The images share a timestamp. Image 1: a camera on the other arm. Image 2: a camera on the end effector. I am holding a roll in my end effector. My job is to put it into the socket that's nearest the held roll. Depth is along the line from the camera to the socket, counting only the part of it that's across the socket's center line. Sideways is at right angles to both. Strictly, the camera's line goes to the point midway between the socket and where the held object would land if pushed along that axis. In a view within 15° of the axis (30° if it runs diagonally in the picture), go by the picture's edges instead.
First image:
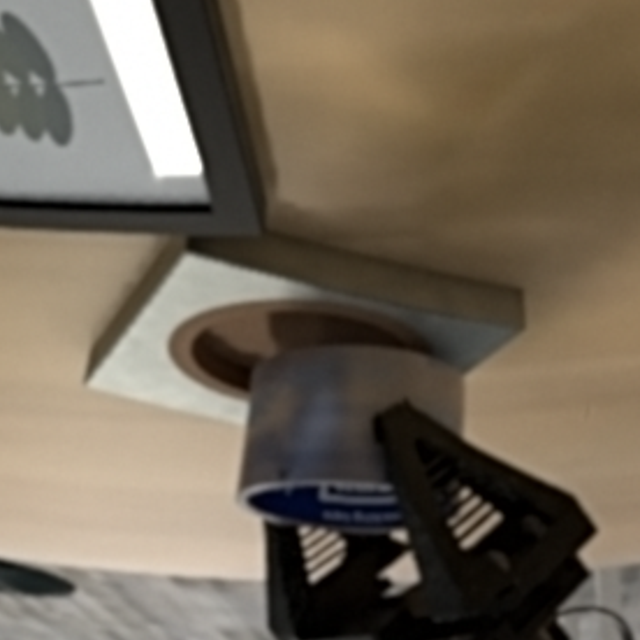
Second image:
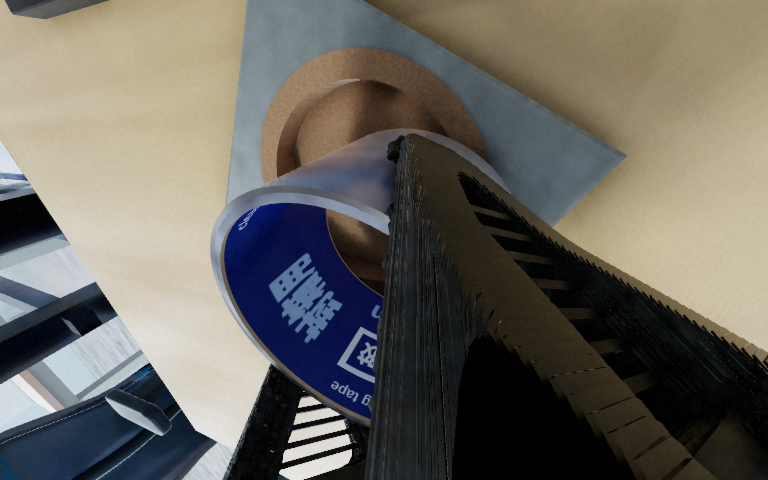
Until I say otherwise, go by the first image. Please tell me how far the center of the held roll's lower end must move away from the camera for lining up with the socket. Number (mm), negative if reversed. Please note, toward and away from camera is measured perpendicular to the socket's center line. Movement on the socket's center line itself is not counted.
-12.0
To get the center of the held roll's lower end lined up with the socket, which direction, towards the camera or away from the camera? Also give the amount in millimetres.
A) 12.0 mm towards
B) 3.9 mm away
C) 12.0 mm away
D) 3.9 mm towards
A
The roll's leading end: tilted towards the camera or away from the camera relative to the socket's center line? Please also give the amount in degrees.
Towards, 4.1°
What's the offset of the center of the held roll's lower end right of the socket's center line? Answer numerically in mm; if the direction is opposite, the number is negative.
23.2
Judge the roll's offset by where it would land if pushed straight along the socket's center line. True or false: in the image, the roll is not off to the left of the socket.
True
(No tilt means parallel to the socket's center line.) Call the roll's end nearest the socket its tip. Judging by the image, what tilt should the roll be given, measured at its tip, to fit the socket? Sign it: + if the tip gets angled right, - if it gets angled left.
-2.1°
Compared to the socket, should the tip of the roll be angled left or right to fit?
Left.
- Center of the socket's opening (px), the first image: (300, 359)
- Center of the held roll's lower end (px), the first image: (359, 384)
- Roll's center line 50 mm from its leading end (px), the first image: (348, 502)
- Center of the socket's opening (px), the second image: (360, 196)
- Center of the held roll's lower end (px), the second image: (407, 238)
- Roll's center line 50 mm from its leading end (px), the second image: (343, 331)
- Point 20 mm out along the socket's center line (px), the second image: (336, 214)
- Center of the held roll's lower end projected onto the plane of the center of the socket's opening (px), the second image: (410, 233)
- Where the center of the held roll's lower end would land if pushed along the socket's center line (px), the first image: (359, 374)
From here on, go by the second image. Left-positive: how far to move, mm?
25.8 mm
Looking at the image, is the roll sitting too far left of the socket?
No
